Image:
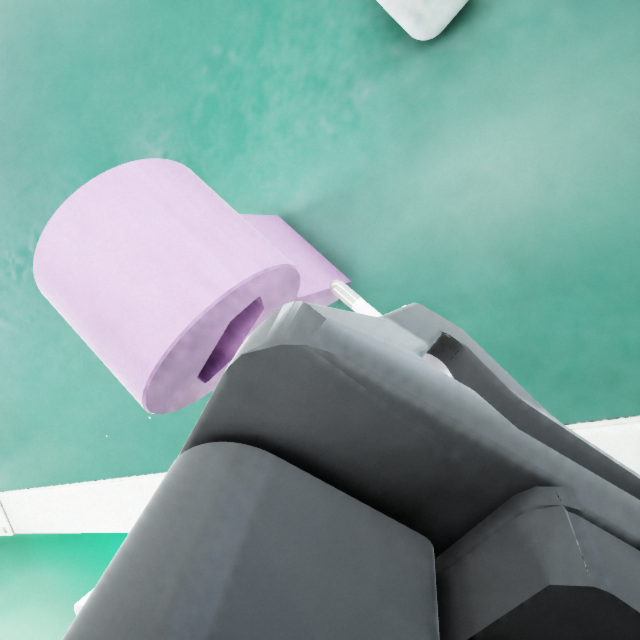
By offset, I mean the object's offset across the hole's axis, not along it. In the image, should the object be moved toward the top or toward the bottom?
Bottom
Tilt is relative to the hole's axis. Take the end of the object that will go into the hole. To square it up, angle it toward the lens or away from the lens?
Toward the lens
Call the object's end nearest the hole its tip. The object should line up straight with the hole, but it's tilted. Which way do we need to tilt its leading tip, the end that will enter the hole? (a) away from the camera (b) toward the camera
b
